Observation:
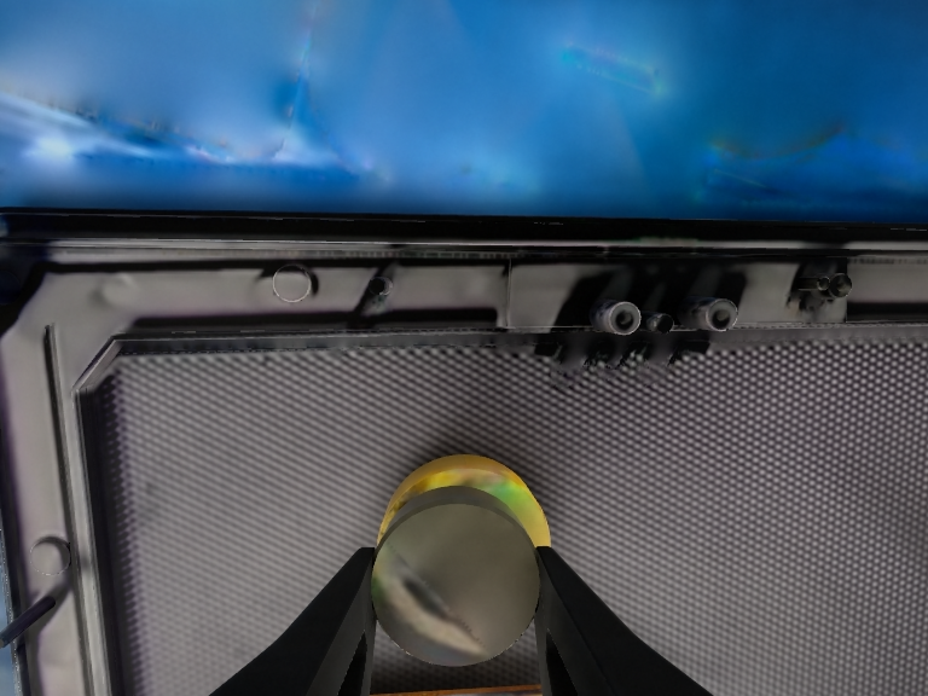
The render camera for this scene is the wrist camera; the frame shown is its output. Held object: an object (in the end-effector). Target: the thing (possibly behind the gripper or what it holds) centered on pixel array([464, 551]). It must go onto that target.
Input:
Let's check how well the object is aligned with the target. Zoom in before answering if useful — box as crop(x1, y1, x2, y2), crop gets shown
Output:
crop(270, 300, 640, 670)
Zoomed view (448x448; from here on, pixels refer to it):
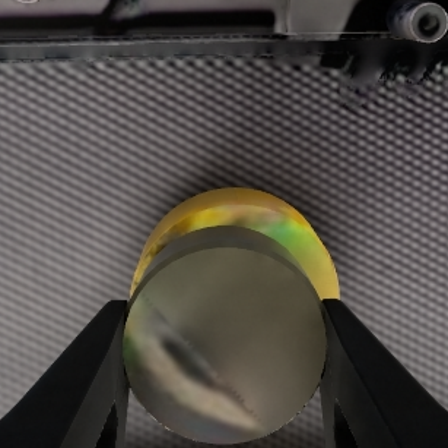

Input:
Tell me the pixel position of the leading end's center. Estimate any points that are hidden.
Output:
(224, 315)

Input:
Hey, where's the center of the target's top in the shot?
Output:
(236, 305)

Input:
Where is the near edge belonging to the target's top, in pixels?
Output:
(225, 202)

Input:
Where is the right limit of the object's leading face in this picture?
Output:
(315, 304)

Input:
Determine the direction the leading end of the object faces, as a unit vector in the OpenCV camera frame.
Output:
[-0.03, -0.08, 1.00]

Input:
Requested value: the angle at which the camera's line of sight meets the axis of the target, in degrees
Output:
28

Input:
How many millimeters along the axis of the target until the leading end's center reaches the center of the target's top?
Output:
9 mm

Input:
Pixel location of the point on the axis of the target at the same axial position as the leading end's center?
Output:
(239, 333)

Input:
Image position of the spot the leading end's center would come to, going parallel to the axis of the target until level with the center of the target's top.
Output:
(221, 288)

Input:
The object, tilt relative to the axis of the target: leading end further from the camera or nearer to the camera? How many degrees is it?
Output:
3 degrees further

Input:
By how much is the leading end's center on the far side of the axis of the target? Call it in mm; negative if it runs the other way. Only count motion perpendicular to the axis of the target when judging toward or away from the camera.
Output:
-4

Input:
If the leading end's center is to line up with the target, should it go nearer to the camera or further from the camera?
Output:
Further

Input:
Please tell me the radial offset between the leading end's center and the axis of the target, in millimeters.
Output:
4

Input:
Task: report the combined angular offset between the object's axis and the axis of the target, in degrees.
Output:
3
